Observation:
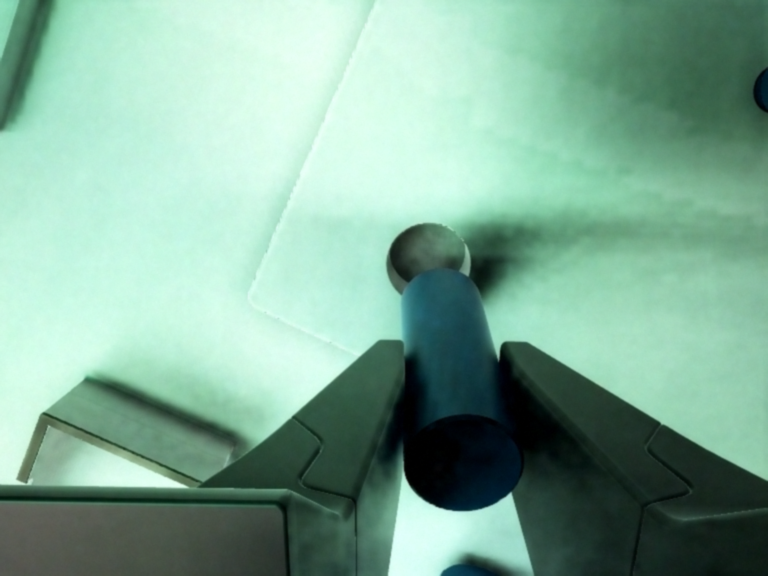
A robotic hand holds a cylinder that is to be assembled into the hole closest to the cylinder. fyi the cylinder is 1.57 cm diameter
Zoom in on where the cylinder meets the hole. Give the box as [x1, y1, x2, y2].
[270, 170, 610, 510]
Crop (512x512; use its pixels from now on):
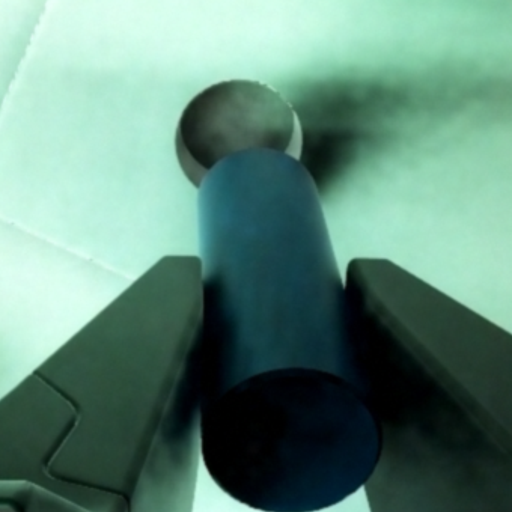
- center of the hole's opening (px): (238, 141)
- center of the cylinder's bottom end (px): (257, 202)
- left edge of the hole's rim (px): (175, 141)
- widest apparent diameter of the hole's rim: 125 px
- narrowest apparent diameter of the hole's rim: 120 px
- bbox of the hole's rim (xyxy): [176, 80, 301, 202]
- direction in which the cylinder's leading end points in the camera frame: [0.01, -0.41, 0.91]
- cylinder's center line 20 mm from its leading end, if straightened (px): (263, 251)
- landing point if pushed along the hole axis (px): (255, 187)
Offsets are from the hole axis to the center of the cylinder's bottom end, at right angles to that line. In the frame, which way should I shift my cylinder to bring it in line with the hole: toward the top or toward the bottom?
top
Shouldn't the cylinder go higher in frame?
Yes
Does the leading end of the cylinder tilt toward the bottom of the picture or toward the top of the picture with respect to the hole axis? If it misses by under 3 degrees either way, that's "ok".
up
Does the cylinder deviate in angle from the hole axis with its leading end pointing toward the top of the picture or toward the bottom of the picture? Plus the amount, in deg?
10 degrees up
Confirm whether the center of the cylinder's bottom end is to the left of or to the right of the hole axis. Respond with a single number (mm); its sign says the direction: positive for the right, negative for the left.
2.4
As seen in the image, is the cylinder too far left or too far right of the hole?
Too far right
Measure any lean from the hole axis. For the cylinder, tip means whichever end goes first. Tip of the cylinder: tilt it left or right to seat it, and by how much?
Right by 2°
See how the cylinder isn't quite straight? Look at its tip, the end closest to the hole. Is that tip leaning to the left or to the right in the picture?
Left
